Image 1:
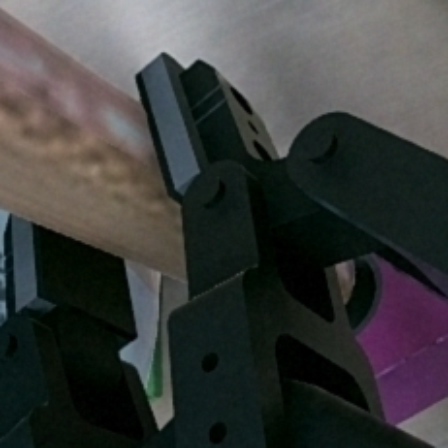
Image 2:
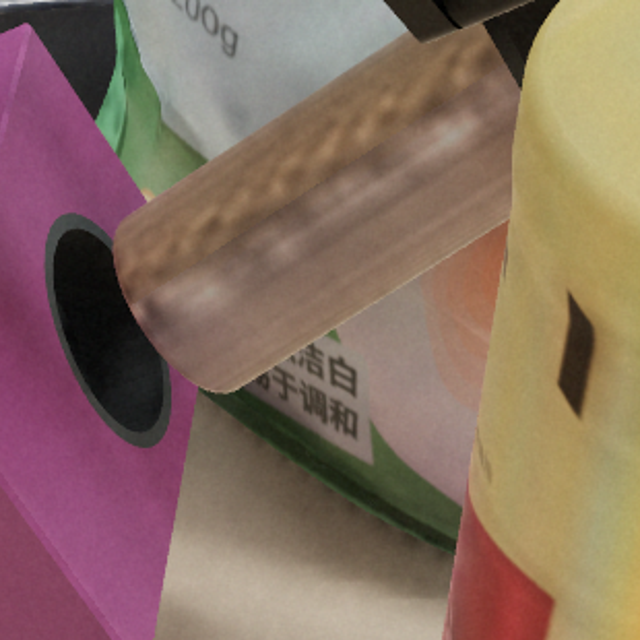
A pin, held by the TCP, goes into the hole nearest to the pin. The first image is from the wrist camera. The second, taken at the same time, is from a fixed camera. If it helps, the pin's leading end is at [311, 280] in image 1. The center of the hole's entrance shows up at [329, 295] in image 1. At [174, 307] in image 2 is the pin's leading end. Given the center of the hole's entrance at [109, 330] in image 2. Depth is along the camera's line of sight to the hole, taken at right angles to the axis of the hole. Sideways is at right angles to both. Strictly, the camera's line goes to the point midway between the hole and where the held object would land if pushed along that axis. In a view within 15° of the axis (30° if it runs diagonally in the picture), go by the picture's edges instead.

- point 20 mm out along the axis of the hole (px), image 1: [294, 264]
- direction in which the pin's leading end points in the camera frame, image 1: [0.45, 0.26, 0.86]
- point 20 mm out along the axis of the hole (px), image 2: [238, 280]
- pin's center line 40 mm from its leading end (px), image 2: [410, 155]
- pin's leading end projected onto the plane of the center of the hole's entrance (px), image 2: [111, 331]
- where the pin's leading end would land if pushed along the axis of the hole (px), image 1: [328, 294]

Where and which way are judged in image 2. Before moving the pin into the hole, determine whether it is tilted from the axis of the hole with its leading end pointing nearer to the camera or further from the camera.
further

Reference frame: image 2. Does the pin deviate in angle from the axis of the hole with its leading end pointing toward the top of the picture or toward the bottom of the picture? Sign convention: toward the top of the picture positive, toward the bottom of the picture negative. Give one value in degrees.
-11

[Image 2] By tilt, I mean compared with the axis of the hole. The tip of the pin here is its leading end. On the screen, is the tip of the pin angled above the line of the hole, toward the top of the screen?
No

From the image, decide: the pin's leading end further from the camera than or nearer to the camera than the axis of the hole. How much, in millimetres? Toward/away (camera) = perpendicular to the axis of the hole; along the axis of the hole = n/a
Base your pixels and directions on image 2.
further, 0.4 mm
